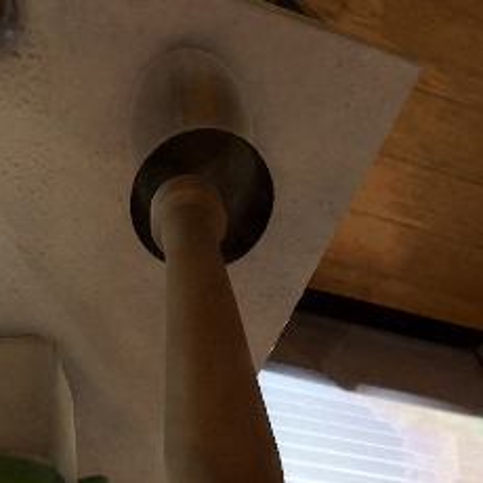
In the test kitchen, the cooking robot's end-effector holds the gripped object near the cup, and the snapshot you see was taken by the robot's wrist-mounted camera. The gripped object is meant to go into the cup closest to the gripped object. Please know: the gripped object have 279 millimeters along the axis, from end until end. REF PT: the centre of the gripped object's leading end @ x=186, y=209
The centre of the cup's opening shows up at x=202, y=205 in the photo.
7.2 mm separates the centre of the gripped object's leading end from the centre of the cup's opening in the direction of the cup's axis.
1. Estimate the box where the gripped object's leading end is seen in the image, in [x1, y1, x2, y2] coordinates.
[150, 173, 221, 242]

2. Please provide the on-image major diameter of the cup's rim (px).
143

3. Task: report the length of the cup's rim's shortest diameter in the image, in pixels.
135

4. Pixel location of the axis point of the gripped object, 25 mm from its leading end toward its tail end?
x=189, y=232

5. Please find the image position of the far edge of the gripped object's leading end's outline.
x=191, y=242

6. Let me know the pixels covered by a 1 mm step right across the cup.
1.8

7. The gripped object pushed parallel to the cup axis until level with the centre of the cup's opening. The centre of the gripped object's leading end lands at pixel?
x=185, y=203

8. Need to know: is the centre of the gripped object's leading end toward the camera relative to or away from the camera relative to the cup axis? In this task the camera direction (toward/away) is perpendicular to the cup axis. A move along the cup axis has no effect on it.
Toward

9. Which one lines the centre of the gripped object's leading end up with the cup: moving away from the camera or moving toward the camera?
Away

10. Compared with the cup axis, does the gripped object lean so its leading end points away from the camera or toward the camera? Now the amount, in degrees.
1.2 deg toward
